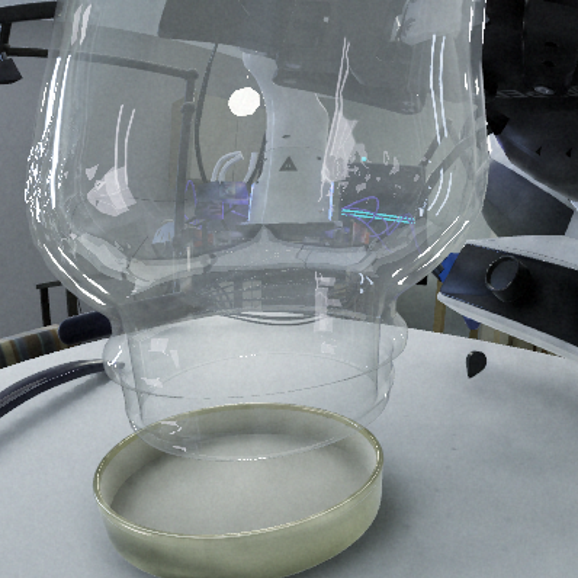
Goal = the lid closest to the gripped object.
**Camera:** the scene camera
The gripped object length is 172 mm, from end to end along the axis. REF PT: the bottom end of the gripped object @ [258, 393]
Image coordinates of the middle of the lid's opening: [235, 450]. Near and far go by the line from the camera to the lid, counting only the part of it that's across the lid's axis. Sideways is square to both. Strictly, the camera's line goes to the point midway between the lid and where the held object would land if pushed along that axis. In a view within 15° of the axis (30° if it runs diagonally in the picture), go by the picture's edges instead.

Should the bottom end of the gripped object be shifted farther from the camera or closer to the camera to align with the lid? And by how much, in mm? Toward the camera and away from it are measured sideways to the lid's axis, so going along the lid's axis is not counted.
4.6 mm closer
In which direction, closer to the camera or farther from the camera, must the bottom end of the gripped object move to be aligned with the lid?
closer
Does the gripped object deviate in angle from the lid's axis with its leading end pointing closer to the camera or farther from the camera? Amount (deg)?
5.5° farther
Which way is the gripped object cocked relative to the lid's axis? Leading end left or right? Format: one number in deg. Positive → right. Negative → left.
1.7
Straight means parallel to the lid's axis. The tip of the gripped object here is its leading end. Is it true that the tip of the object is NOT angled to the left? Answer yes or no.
yes
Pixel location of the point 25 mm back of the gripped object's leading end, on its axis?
[252, 281]
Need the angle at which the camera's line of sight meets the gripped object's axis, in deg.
67.1
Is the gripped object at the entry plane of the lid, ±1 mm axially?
no
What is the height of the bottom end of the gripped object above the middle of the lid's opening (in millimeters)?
11.3
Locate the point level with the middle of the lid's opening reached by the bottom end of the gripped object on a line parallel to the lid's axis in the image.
[261, 440]
